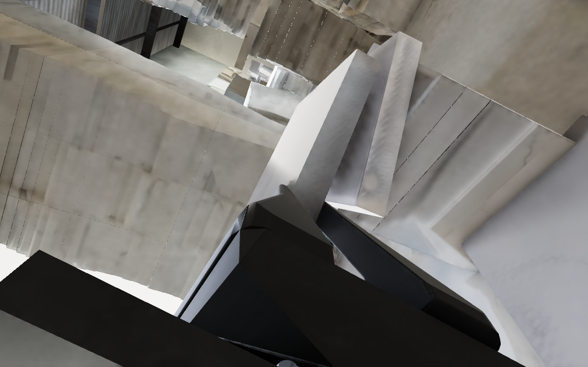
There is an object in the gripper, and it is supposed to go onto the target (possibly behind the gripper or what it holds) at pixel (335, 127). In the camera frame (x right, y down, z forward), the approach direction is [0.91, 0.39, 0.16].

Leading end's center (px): [309, 156]
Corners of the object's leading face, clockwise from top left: [312, 114], [382, 60], [305, 247], [257, 225]
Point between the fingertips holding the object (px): [294, 201]
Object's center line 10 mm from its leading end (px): [296, 149]
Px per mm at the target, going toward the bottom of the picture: 1.5
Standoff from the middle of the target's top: 11.2 mm
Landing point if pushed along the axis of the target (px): [325, 163]

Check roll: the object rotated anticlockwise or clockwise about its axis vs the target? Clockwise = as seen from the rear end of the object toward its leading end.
Anticlockwise

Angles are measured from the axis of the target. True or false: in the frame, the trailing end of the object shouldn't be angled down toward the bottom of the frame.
False

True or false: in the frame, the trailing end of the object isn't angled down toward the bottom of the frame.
True

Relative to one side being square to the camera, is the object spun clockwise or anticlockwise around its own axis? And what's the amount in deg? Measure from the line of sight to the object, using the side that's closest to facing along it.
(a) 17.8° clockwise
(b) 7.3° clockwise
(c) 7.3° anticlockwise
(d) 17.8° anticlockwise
d

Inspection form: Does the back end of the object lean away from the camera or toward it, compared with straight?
The back end leans 3.5° away from the camera.

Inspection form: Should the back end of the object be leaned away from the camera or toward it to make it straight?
The back end should be leaned 3.5° toward the camera.

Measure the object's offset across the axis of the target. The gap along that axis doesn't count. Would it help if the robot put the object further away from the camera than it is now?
Yes

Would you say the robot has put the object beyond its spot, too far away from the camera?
No
